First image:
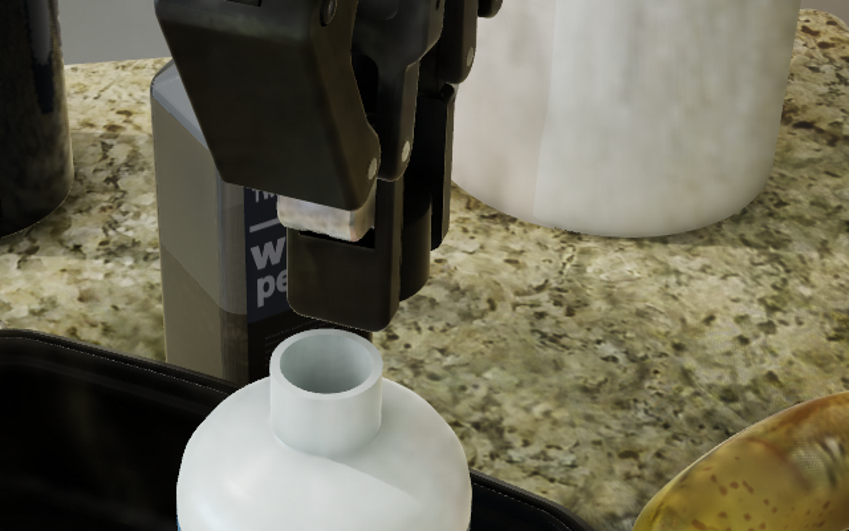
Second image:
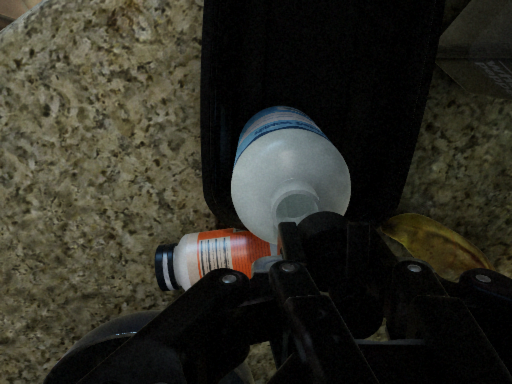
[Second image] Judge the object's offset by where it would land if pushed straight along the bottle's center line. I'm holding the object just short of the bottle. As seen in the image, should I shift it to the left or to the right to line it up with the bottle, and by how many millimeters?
To the left, 7 mm
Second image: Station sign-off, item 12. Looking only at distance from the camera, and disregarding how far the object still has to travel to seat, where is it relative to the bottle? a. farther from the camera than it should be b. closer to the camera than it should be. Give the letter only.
a
